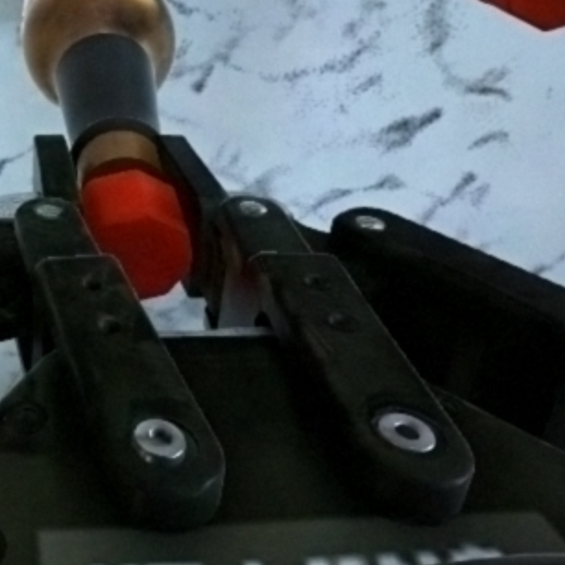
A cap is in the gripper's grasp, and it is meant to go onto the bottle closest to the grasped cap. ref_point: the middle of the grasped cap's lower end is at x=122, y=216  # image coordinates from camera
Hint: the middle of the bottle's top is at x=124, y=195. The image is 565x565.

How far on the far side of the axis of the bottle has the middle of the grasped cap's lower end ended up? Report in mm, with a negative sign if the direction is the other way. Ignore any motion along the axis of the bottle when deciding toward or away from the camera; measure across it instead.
-2.1
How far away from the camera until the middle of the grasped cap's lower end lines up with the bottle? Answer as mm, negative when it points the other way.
2.1
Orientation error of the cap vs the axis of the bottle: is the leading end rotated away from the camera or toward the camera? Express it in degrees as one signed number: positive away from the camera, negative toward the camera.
-3
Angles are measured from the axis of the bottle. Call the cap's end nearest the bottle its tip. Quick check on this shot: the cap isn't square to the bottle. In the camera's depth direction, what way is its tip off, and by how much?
Toward the camera, 3°
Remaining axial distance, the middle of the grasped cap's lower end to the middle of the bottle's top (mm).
10.9 mm
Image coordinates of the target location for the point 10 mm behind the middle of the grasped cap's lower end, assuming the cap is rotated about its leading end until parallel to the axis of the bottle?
x=126, y=246
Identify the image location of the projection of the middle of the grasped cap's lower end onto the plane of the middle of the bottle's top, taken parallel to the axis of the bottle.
x=118, y=188
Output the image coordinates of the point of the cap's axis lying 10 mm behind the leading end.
x=131, y=247
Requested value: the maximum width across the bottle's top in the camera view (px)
89
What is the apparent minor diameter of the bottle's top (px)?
72
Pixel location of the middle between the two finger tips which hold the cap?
x=105, y=174
